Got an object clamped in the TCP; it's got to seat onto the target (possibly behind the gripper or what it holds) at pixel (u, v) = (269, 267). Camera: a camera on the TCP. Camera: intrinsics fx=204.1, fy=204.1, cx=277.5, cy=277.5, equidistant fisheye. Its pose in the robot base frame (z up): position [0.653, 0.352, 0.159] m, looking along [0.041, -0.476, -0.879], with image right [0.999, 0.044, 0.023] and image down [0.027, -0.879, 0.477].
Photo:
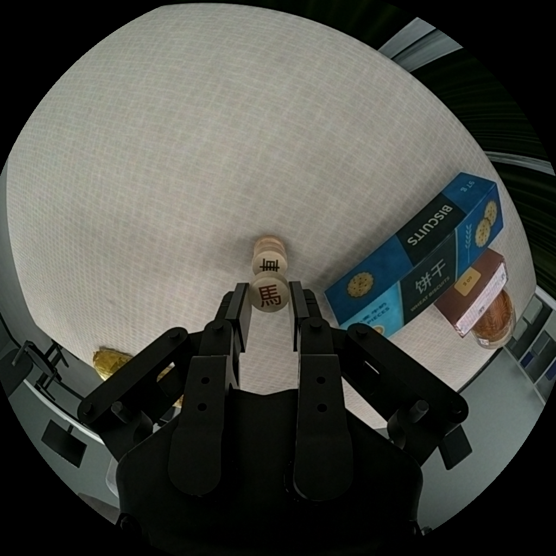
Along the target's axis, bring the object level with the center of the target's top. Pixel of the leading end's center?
(269, 274)
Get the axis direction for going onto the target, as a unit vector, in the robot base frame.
[0.00, 0.00, -1.00]
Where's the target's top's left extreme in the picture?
(251, 266)
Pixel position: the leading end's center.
(269, 287)
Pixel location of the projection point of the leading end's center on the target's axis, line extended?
(269, 279)
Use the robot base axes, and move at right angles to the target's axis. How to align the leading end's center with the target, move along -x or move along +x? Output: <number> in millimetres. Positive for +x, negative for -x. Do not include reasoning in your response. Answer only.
-0.3
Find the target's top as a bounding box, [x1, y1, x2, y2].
[251, 250, 287, 282]
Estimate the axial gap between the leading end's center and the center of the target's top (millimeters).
17.6 mm
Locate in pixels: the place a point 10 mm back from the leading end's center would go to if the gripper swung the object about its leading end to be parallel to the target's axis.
(269, 296)
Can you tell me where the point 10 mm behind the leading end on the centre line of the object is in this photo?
(269, 296)
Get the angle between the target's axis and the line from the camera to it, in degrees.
26°
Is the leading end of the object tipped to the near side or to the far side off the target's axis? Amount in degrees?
far side, 2°
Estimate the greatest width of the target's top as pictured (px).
35 px
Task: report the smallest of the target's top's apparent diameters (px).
31 px
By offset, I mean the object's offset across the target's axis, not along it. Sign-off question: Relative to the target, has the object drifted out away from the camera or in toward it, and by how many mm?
Out away from the camera, 5.8 mm
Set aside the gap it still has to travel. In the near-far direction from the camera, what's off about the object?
It's too far from the camera.
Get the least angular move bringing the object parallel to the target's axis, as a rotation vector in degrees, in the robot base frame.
[2, 0, 0]
